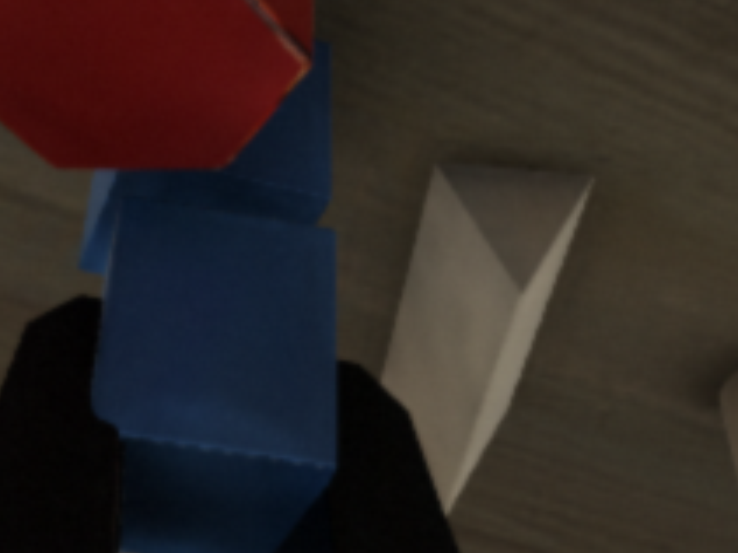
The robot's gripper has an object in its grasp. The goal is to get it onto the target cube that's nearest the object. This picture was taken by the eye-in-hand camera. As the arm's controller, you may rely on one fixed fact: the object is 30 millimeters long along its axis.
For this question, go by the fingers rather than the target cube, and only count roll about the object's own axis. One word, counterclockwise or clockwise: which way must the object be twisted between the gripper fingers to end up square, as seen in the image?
clockwise
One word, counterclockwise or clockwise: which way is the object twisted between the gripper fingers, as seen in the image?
counterclockwise
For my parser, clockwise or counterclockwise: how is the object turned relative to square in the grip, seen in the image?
counterclockwise
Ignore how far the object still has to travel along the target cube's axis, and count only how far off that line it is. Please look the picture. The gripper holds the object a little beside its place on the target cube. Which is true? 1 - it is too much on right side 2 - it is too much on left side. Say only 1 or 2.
1
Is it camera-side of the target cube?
Yes.
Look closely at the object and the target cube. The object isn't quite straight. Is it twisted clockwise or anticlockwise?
anticlockwise
